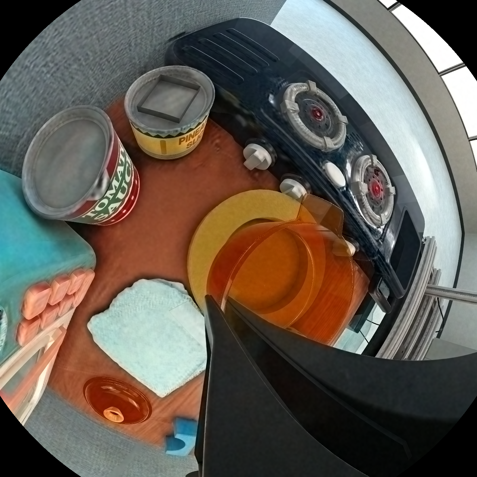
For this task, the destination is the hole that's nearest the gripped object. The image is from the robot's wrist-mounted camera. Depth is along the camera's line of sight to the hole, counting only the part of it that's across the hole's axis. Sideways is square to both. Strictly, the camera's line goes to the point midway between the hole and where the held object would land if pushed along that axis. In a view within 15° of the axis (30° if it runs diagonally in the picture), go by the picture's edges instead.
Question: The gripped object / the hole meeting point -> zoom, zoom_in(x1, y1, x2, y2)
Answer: zoom_in(90, 150, 370, 430)
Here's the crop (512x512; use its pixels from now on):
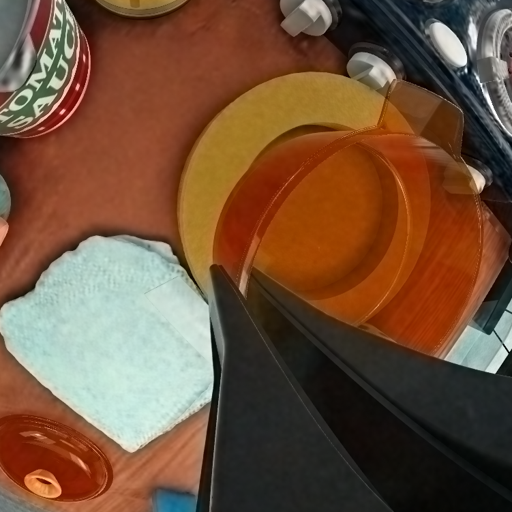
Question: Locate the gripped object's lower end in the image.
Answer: x=325, y=246
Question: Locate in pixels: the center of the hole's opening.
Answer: x=325, y=214
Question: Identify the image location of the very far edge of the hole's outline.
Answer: x=391, y=242
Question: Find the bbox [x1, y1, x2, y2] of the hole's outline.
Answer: [235, 122, 398, 300]
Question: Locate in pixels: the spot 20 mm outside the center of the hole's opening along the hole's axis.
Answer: x=346, y=221
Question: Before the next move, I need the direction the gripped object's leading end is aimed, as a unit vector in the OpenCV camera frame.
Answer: [-0.35, -0.08, 0.93]
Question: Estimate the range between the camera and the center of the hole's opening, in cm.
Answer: 17.4 cm
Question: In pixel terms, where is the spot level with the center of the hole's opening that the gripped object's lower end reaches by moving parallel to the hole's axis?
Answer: x=288, y=227
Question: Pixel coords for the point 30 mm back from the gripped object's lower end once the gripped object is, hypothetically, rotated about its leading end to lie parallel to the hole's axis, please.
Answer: x=369, y=269
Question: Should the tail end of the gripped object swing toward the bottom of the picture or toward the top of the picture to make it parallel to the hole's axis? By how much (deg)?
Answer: up, 2 degrees
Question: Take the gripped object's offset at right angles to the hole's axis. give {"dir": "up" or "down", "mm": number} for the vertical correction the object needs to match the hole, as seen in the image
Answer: {"dir": "up", "mm": 12.6}
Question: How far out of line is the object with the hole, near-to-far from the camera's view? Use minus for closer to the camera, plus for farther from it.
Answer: -15.2 mm
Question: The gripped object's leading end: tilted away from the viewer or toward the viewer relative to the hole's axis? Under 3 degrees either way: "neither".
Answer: toward
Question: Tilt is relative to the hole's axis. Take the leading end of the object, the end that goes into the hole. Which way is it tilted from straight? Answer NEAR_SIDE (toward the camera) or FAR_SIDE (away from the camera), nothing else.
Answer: NEAR_SIDE
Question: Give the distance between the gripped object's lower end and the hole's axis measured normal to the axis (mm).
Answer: 19.7 mm
